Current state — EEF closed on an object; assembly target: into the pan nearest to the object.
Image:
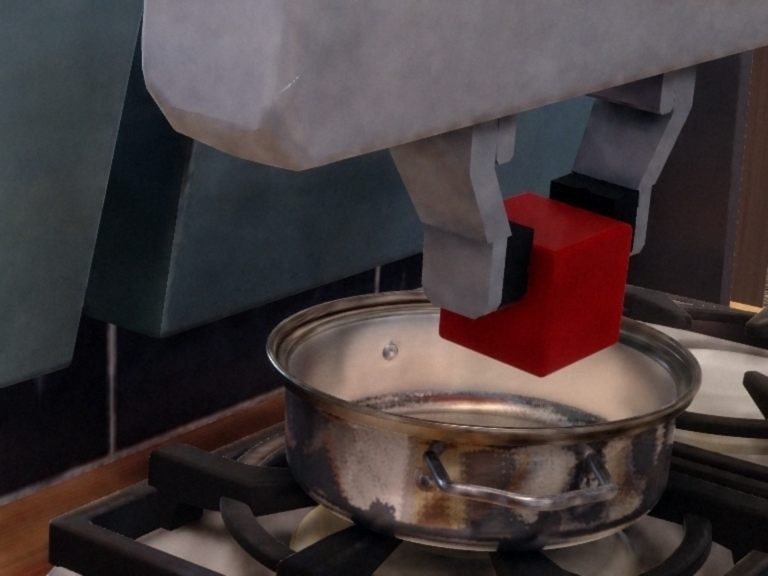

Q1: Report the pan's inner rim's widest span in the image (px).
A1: 420 px
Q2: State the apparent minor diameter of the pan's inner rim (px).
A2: 131 px
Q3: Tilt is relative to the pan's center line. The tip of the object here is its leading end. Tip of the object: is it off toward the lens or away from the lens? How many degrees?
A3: Away from the lens, 6°
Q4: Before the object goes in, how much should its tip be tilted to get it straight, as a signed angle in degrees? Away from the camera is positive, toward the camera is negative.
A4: -6°
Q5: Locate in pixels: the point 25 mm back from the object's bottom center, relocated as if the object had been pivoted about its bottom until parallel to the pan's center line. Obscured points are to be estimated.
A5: x=537, y=233
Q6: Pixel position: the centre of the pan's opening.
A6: x=483, y=351
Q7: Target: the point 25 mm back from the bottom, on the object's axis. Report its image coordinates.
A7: x=539, y=237
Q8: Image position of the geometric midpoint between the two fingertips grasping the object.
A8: x=535, y=284
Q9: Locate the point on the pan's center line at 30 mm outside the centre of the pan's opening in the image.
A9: x=492, y=223
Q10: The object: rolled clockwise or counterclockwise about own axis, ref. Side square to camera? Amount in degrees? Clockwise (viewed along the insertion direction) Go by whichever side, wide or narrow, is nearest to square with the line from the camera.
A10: clockwise, 34°
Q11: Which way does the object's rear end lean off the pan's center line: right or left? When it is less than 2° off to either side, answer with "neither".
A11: neither
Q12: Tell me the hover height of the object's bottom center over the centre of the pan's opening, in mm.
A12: 4.7 mm
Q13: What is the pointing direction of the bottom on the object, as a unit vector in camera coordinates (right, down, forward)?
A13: [-0.07, 0.93, 0.37]
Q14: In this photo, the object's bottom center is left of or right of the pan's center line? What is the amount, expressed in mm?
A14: right, 9.9 mm
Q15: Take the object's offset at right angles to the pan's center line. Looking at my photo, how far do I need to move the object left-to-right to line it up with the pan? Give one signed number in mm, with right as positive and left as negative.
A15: -9.9 mm
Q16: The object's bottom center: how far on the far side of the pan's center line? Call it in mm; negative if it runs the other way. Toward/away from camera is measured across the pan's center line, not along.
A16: -4.8
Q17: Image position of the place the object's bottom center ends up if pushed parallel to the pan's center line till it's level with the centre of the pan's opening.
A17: x=526, y=361
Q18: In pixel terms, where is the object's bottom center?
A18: x=528, y=341
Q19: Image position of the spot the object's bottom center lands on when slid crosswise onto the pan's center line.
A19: x=484, y=331
